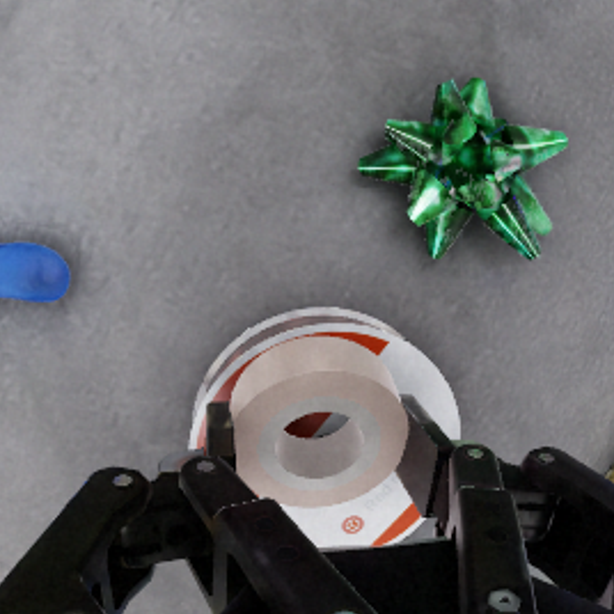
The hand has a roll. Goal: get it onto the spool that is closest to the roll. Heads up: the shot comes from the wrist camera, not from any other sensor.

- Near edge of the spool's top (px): x=288, y=330
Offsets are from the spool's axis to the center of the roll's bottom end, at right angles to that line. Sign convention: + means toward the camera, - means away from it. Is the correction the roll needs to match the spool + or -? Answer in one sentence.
The correction is -.
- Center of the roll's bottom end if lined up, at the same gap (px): x=332, y=473
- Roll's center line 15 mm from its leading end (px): x=318, y=437
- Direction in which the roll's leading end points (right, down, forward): [0.07, -0.47, 0.88]
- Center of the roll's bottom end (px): x=313, y=407
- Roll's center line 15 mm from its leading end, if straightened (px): x=319, y=427
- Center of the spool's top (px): x=328, y=460
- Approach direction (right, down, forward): [0.07, -0.23, 0.97]
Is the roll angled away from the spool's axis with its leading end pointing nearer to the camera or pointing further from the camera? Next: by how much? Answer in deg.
Nearer, 14 deg
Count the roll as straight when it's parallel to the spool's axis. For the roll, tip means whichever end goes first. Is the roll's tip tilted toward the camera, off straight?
Yes.
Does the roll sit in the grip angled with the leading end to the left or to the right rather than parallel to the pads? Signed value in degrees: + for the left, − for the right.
-3
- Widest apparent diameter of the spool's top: 276 px
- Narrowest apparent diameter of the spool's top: 238 px
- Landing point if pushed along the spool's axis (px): x=310, y=396
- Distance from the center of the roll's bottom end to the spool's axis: 25.5 mm
